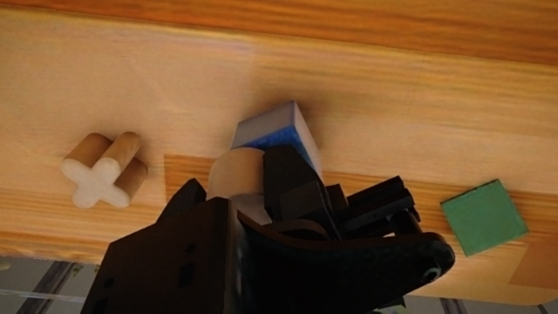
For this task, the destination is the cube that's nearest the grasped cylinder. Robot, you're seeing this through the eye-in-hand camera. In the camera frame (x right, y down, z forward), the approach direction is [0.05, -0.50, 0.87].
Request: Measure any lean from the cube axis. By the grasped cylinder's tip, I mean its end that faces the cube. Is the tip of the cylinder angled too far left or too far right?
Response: Too far left
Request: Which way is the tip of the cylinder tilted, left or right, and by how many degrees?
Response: Left, 7 degrees
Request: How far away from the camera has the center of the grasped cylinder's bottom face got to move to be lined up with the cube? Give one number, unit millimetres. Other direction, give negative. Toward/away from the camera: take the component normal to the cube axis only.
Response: -3.9
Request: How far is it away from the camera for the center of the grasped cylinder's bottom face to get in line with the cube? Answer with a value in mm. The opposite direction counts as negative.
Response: -3.9
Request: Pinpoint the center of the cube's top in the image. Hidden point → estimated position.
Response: [276, 171]
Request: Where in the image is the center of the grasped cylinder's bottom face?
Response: [246, 178]
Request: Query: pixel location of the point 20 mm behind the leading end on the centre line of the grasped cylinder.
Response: [246, 209]
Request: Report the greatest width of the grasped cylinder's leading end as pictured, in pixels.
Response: 74 px
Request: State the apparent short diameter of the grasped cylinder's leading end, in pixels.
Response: 61 px
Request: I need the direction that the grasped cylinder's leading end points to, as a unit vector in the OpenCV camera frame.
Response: [-0.08, -0.50, 0.86]
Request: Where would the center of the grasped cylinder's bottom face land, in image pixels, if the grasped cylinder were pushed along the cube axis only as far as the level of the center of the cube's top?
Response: [246, 175]
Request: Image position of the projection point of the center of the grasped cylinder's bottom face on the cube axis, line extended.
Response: [276, 175]
